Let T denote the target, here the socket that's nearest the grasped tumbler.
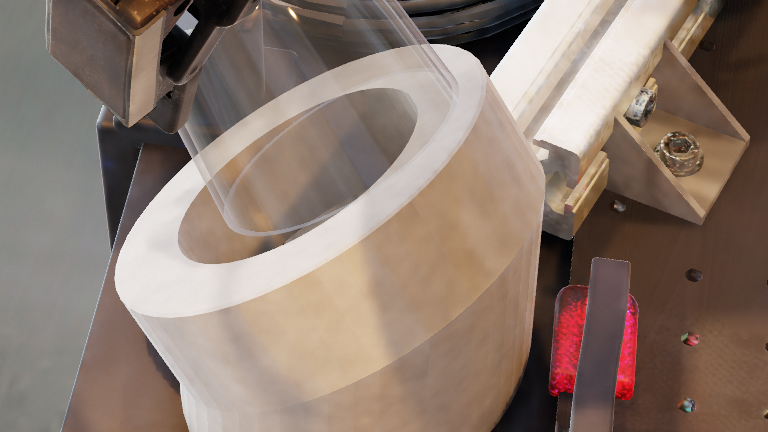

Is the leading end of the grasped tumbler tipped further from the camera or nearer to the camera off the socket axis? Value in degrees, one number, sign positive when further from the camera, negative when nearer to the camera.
-1
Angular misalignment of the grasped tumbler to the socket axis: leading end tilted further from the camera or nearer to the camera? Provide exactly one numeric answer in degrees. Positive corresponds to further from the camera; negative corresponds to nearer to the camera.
-1
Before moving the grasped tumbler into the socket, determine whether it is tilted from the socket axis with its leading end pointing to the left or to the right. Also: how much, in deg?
0°
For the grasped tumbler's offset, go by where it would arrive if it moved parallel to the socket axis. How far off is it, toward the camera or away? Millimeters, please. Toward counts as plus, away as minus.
+12 mm
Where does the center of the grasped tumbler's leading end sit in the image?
(340, 149)
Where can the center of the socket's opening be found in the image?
(296, 173)
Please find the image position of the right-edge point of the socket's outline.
(413, 98)
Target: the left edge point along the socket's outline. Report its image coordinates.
(179, 249)
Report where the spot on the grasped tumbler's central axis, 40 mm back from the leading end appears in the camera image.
(268, 37)
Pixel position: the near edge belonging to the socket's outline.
(325, 221)
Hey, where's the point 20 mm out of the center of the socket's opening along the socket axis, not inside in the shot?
(260, 119)
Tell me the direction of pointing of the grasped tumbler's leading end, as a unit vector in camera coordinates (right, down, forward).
[0.49, 0.77, 0.40]
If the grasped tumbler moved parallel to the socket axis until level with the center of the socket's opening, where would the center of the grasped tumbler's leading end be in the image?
(346, 159)
